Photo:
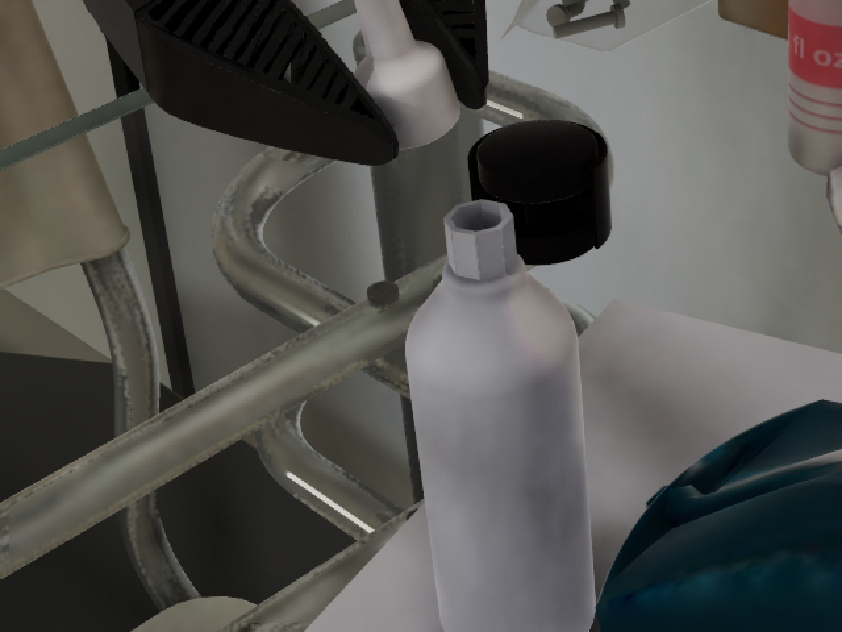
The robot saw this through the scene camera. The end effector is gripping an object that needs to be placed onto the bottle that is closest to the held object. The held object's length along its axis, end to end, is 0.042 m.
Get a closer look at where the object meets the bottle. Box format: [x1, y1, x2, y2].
[200, 0, 620, 420]
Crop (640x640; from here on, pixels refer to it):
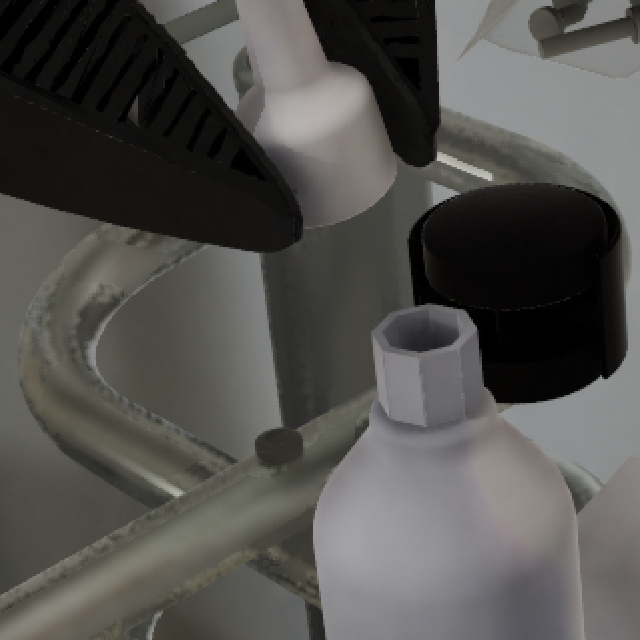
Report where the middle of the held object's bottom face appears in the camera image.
[328, 189]
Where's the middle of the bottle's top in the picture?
[424, 330]
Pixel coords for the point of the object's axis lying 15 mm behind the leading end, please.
[297, 94]
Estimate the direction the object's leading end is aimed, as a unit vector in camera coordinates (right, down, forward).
[0.26, 0.77, 0.59]
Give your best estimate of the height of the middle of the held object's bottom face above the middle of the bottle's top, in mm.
24.8
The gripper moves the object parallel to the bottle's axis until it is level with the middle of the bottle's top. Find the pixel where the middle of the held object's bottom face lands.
[347, 349]
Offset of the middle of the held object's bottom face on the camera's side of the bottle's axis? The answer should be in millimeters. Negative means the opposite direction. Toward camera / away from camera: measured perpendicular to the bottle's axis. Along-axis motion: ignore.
2.9
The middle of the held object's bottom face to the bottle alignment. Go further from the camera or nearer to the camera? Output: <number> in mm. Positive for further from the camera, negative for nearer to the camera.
2.9
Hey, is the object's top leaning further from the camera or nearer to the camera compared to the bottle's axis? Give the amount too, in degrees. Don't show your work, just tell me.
4° nearer
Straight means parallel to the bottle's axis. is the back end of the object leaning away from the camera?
no
